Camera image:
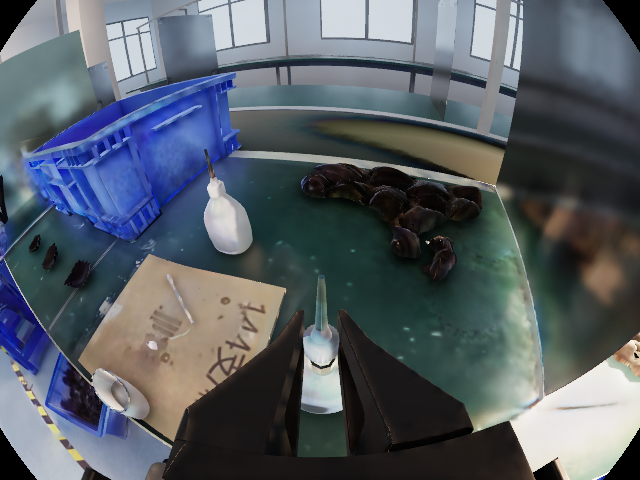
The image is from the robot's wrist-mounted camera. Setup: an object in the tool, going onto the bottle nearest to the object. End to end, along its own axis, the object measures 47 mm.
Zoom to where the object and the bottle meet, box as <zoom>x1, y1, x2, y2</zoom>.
<zoom>260, 260, 380, 380</zoom>
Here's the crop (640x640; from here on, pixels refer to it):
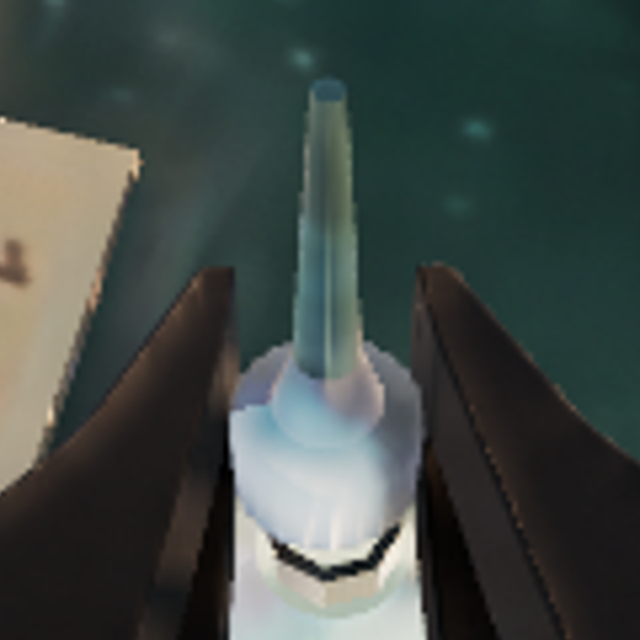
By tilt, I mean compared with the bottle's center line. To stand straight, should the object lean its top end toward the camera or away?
toward
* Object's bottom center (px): (326, 471)
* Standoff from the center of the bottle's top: 3.1 mm
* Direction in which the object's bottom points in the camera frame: [0.00, 0.81, 0.59]
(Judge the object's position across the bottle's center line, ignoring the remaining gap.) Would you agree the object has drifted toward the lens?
No
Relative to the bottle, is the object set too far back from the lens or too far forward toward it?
Too far back from the lens, 3.2 mm.
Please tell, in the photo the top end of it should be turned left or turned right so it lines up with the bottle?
left
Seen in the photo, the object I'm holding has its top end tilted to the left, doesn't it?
No
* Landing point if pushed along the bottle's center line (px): (326, 483)
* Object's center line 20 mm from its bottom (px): (326, 341)
